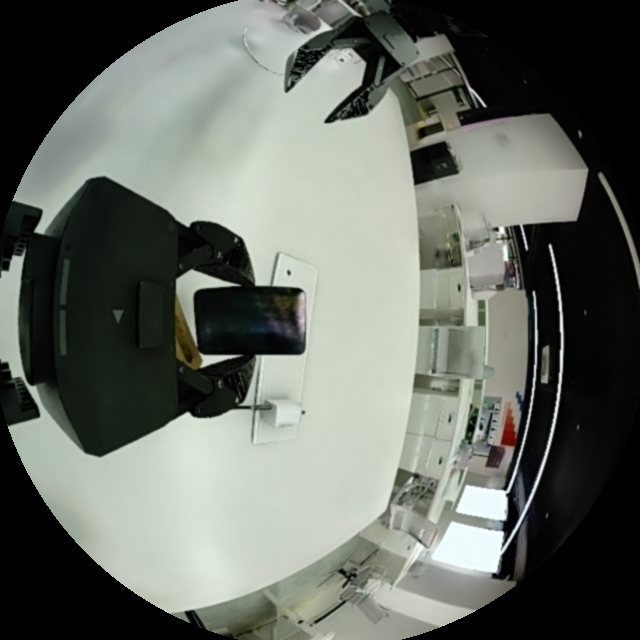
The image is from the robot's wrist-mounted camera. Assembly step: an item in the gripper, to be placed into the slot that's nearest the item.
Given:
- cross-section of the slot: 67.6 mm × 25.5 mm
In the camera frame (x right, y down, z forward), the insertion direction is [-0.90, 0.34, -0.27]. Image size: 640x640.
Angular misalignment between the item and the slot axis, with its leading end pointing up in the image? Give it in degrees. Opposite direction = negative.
19

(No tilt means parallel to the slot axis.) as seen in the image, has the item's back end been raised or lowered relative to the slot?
it's been lowered.
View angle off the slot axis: 71°
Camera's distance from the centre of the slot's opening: 21.4 cm

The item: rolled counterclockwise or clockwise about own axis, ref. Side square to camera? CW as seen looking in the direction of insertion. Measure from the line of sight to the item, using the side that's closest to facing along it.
Counterclockwise
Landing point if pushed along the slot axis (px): x=182, y=326
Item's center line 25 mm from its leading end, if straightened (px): x=219, y=311
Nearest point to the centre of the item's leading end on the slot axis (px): x=191, y=321
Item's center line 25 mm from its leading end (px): x=220, y=321
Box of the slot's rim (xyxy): [161, 290, 192, 363]

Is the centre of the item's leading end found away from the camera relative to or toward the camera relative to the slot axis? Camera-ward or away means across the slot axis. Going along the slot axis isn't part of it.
Away
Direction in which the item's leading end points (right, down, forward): [-0.99, 0.00, -0.13]

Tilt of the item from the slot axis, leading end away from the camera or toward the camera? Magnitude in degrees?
12° away

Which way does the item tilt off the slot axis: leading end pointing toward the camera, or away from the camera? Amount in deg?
12° away
